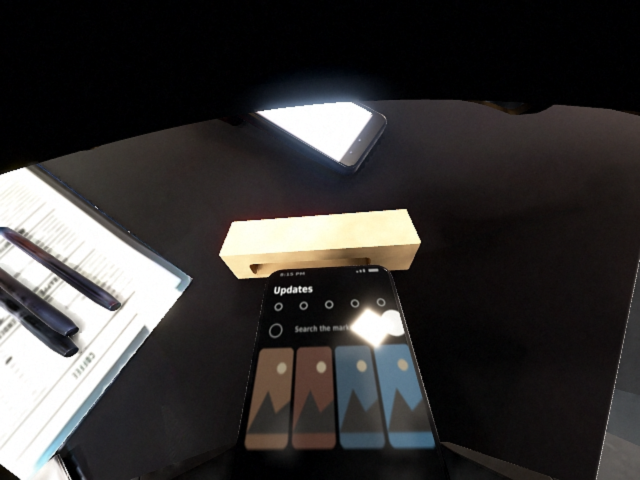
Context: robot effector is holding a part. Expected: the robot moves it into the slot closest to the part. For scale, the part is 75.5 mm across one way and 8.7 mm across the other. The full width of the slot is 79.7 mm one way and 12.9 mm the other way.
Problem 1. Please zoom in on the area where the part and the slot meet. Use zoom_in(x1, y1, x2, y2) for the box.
zoom_in(140, 140, 480, 480)
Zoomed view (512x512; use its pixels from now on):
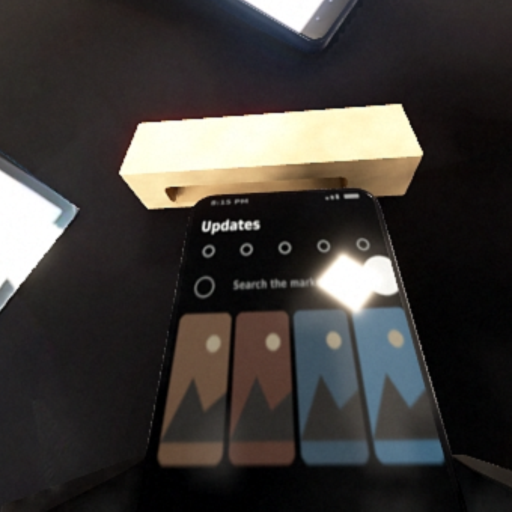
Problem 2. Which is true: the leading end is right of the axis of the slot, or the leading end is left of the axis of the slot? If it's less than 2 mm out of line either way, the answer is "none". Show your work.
Leading end at x=282, y=194, slot at x=255, y=190
Gap along the axis ≈ 4.8 mm
Pushed straight in, it lands at x=282, y=184
Its miss has a component of 27.0 px right
Scale that way ≈ 2.3 px/mm
Offset = 27.0 / 2.3 = 11.7 mm
Answer: right
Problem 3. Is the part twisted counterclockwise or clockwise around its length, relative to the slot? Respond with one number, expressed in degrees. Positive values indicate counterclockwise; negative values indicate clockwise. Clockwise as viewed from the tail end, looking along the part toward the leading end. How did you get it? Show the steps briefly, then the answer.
Across its leading end, its midline runs from x=204, y=198 to x=362, y=190
Matched to the slot, that would run from x=204, y=199 to x=363, y=189
So it's rolled about 1° clockwise
Answer: -1
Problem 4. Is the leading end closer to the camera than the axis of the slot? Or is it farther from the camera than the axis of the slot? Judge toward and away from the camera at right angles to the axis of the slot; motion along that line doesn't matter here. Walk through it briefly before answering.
Leading end at x=282, y=194, slot at x=255, y=190
Gap along the axis ≈ 4.8 mm
Pushed straight in, it lands at x=282, y=184
Its miss has a component of 5.4 px closer to the camera
Scale that way ≈ 1.29 px/mm
Offset = 5.4 / 1.29 = 4.2 mm
Answer: closer
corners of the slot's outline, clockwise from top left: x=161, y=187, x=348, y=176, x=345, y=193, x=172, y=202
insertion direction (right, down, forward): [-0.01, -0.76, 0.66]
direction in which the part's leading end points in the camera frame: [-0.01, -0.76, 0.65]
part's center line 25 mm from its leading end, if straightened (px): x=284, y=252
